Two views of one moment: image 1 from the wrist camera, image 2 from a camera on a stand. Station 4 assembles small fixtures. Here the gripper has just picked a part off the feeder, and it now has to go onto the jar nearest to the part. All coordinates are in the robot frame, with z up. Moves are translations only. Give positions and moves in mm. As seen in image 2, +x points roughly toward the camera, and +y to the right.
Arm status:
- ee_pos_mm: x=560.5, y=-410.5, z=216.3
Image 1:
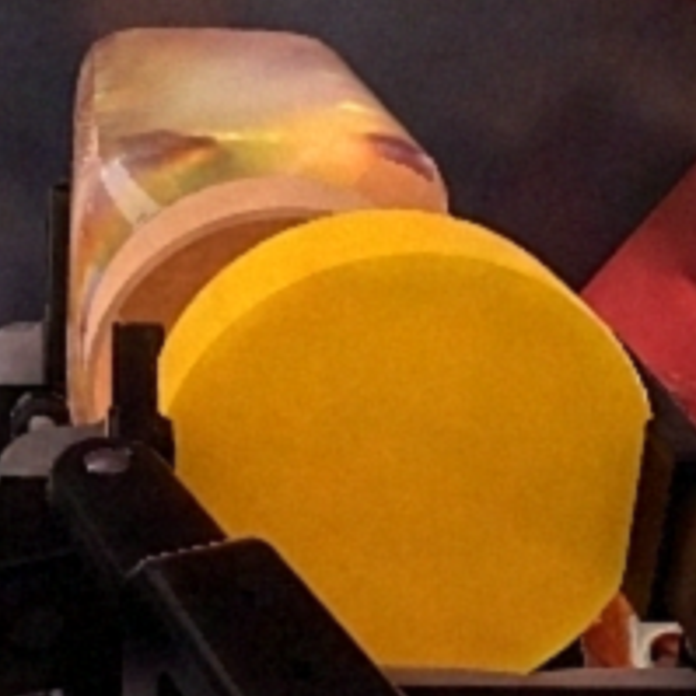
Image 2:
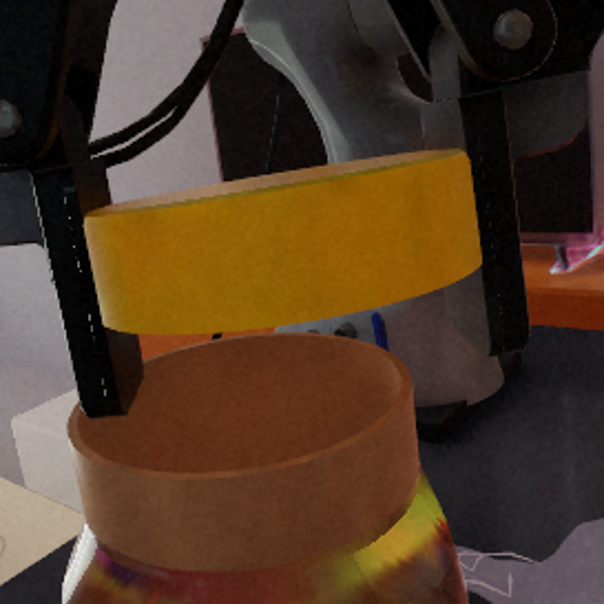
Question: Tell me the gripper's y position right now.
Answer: -410.5 mm
